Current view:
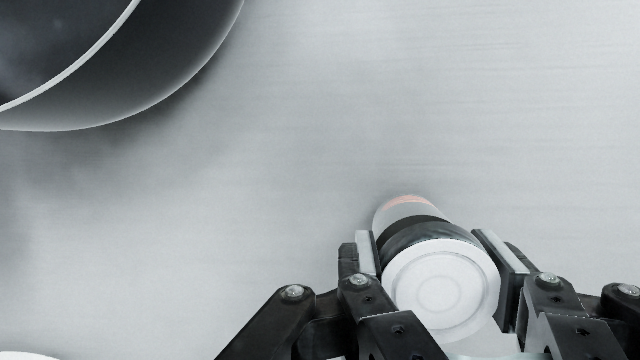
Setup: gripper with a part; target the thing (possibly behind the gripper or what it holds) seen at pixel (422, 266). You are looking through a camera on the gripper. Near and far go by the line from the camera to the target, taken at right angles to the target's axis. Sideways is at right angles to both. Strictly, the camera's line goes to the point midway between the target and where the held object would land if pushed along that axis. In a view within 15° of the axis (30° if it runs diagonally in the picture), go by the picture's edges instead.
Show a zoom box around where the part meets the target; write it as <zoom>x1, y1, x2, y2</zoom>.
<zoom>330, 140, 550, 360</zoom>
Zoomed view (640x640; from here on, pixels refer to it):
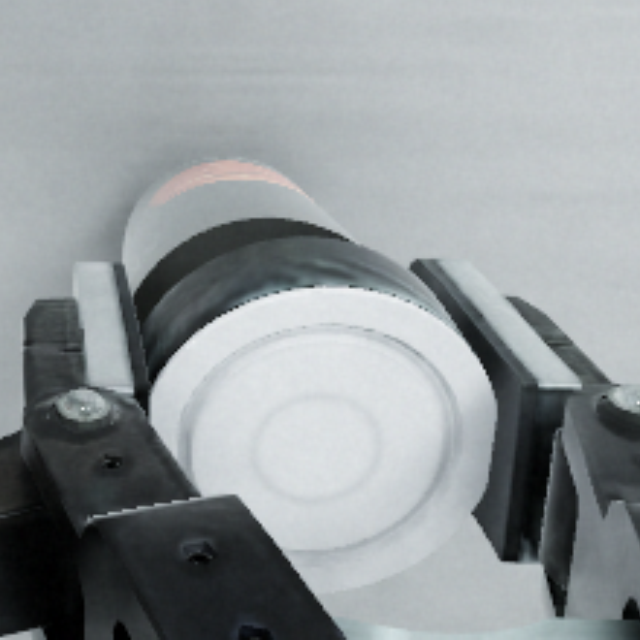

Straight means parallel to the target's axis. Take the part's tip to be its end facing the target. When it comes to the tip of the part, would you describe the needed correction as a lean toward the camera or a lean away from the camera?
Away

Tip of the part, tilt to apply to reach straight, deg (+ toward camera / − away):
-18°

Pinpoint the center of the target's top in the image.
(268, 368)

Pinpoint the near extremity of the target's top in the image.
(209, 227)

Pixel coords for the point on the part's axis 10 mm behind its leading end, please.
(310, 435)

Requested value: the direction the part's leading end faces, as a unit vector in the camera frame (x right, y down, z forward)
[0.02, -0.34, 0.94]

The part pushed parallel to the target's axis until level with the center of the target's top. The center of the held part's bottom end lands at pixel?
(279, 360)

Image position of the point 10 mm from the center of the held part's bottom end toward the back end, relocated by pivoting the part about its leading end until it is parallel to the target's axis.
(302, 411)
